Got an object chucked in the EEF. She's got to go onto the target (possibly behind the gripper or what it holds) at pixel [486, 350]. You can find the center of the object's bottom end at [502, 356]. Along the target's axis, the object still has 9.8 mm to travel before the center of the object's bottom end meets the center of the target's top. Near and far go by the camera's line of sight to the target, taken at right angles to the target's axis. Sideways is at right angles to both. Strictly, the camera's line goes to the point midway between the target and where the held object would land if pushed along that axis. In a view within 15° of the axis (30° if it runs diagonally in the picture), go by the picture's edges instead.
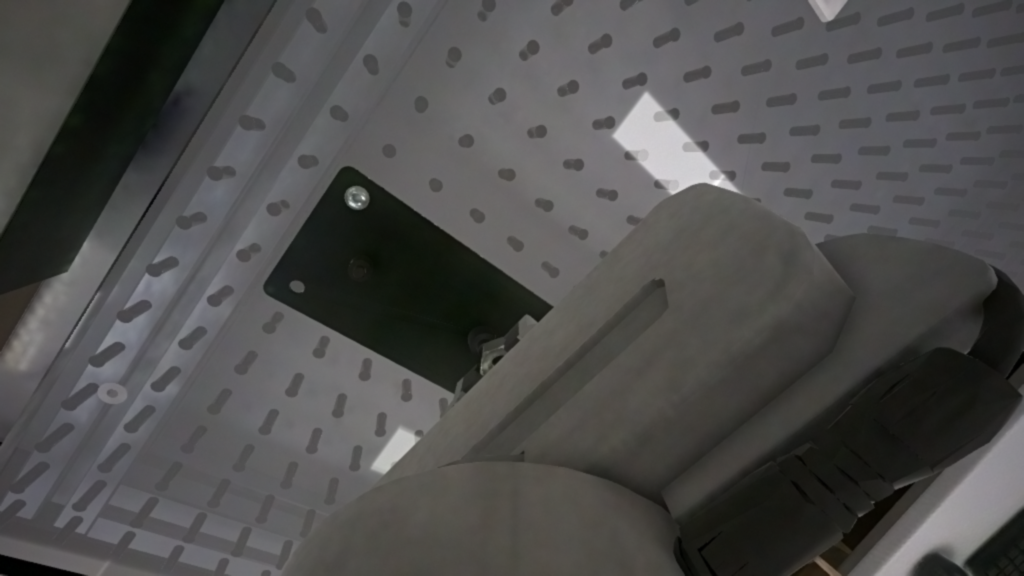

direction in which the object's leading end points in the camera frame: [-0.03, -0.31, 0.95]
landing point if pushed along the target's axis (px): [497, 347]
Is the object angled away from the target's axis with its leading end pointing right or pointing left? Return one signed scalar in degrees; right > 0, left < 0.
+11
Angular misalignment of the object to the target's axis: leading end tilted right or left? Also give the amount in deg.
11° right
